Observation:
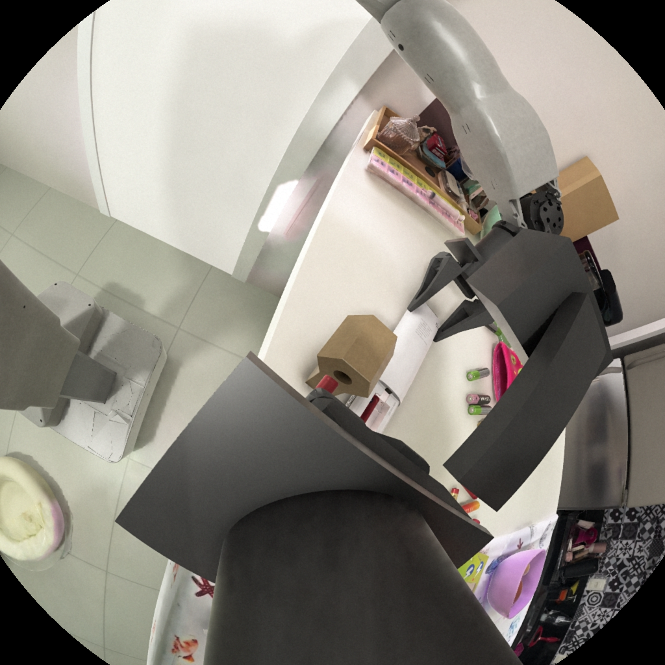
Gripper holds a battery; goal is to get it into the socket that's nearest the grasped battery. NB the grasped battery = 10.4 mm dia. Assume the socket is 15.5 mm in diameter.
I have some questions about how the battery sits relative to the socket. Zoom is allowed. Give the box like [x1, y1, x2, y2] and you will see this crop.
[300, 300, 400, 400]
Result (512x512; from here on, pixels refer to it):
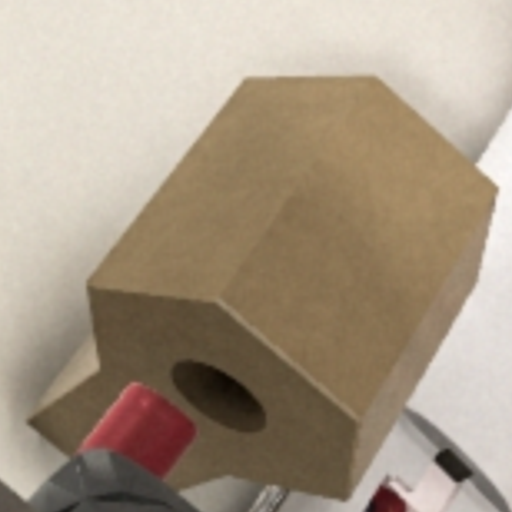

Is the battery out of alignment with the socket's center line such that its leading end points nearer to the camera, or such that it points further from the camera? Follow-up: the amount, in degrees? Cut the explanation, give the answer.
Nearer, 13°

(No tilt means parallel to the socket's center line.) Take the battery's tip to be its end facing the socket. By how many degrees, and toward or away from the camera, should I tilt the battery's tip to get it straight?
13 degrees, away from the camera.

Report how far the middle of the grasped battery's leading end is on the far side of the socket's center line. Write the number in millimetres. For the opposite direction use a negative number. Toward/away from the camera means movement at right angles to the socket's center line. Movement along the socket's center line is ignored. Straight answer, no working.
-23.7

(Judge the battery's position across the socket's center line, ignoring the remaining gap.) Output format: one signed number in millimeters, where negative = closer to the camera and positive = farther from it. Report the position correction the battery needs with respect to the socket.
23.7
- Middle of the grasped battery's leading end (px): [167, 405]
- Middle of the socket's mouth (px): [218, 397]
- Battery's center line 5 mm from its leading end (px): [142, 438]
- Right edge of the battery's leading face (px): [202, 431]
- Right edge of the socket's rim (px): [264, 429]
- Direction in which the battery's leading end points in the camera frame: [0.60, -0.74, 0.30]

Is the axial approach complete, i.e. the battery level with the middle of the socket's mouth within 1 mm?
No
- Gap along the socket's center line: 15.5 mm
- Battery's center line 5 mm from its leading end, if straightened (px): [144, 437]
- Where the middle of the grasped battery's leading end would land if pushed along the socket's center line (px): [234, 310]
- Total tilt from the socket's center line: 13°
